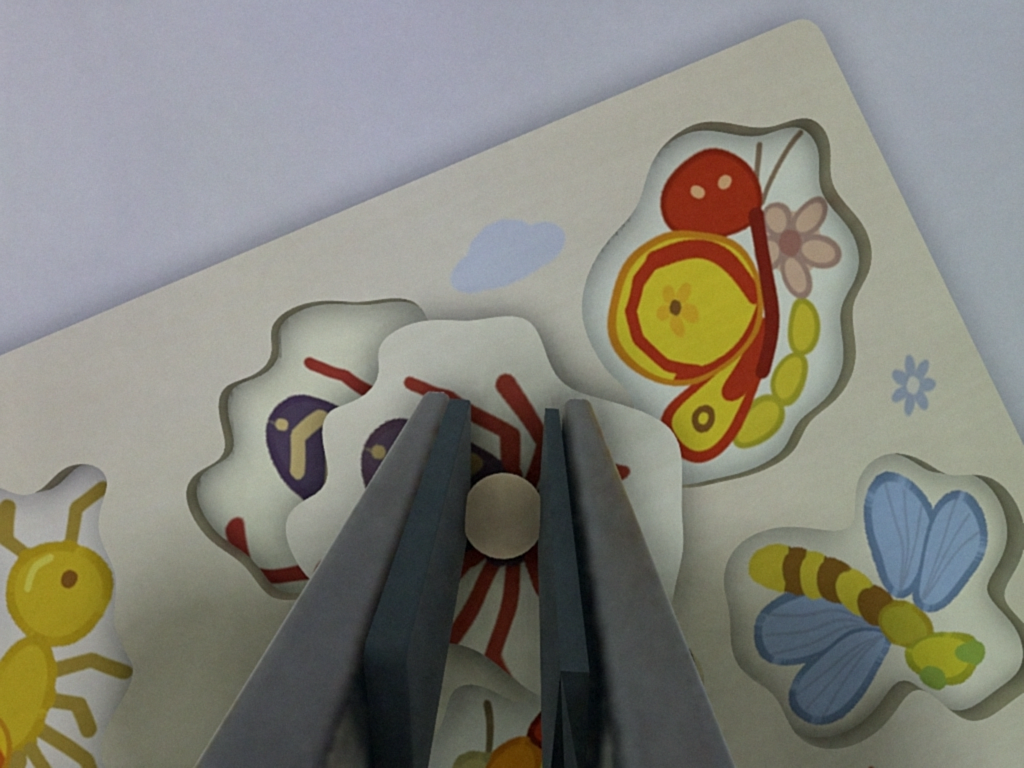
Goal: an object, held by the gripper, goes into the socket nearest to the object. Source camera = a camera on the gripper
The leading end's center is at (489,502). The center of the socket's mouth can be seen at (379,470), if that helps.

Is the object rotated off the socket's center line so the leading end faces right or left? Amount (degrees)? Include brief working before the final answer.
Leading end at (489,502)
10 mm back along its center line: (486,508)
If it were straight, that would be at (491,515)
The difference has a component of 4.9 px left
At about 6.6 px/mm, that's 4.9 / 6.6 = 0.7 mm
Its tail end leans asin(0.7 / 10) = 4° that way, so its leading end points right
Answer: 4° right
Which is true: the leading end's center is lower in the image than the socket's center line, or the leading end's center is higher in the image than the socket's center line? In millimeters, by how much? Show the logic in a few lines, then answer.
Leading end at (489,502), socket at (379,470)
Gap along the axis ≈ 7.6 mm
Pushed straight in, it lands at (488,494)
Its miss has a component of 25.4 px down in the image
Scale that way ≈ 5.46 px/mm
Offset = 25.4 / 5.46 = 4.7 mm
Answer: 4.7 mm lower
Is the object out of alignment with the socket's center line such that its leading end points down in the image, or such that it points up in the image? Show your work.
Leading end at (489,502)
10 mm back along its center line: (486,508)
If it were straight, that would be at (491,515)
The difference has a component of 6.9 px up in the image
At about 6.65 px/mm, that's 6.9 / 6.65 = 1.0 mm
Its tail end leans asin(1.0 / 10) = 6° that way, so its leading end points down in the image
Answer: down
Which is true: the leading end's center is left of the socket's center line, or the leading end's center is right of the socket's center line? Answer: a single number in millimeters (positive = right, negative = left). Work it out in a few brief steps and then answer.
Leading end at (489,502), socket at (379,470)
Gap along the axis ≈ 7.6 mm
Pushed straight in, it lands at (488,494)
Its miss has a component of 109.2 px right
Scale that way ≈ 5.48 px/mm
Offset = 109.2 / 5.48 = 19.9 mm
Answer: 19.9
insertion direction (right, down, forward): [-0.07, 0.03, 1.00]
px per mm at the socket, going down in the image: 5.5
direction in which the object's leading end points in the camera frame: [0.00, 0.14, 0.99]
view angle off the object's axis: 6°
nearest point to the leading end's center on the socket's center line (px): (371,476)
